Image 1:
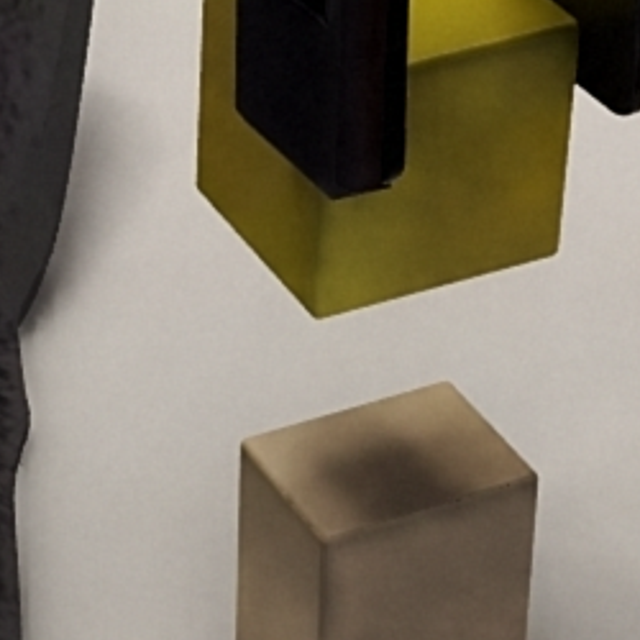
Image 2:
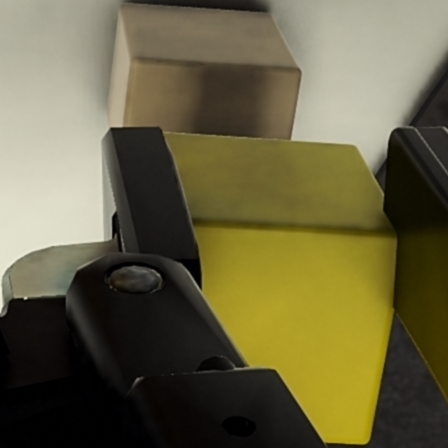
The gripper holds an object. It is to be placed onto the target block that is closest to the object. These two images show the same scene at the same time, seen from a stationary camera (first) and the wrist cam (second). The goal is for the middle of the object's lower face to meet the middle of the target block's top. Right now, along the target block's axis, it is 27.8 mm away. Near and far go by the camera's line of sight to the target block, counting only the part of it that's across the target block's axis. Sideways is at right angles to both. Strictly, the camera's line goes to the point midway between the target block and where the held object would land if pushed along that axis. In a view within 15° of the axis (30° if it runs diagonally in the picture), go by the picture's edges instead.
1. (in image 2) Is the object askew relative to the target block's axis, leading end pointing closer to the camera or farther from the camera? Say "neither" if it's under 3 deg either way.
neither
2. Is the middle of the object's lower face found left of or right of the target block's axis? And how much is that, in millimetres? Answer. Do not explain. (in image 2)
Left, 1.9 mm
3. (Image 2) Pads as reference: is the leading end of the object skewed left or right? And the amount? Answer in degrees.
0 deg
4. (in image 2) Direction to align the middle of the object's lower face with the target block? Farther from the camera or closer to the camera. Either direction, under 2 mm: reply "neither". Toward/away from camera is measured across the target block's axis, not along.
Closer
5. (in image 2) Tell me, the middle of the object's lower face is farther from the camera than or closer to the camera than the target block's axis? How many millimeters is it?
Farther, 3.4 mm
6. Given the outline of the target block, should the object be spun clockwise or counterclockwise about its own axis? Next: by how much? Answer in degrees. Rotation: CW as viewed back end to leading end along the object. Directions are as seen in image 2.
0 deg
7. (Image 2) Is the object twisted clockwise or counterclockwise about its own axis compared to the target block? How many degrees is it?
0 deg
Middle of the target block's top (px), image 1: (388, 455)
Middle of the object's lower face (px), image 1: (375, 223)
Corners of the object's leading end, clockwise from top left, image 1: (191, 189), (432, 128), (563, 257), (314, 325)
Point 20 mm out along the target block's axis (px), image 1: (390, 302)
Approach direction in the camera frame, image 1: [-0.01, 0.81, 0.59]
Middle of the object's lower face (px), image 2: (236, 233)
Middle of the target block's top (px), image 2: (208, 129)
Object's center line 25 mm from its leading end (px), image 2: (271, 322)
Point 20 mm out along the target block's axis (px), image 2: (230, 183)
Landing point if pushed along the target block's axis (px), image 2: (204, 152)
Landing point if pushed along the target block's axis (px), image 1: (373, 437)
